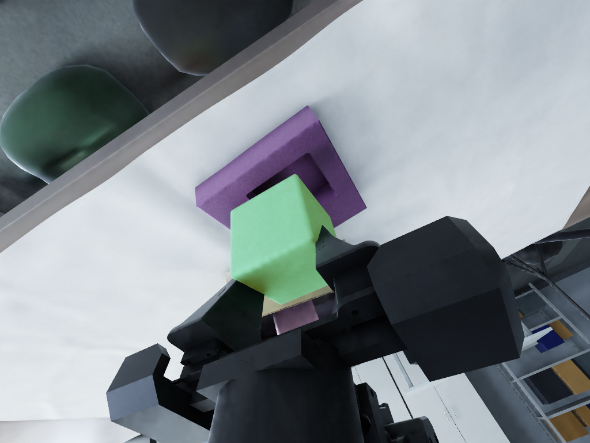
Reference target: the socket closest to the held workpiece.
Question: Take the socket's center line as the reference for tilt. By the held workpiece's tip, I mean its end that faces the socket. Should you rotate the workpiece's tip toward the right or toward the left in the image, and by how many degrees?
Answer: Toward the left, 8.0°

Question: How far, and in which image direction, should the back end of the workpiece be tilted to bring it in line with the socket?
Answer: 8.0° to the right

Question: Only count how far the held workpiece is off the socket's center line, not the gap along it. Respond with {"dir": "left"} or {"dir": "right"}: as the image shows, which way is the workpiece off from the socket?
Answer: {"dir": "left"}

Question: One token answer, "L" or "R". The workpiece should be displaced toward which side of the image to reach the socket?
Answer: R
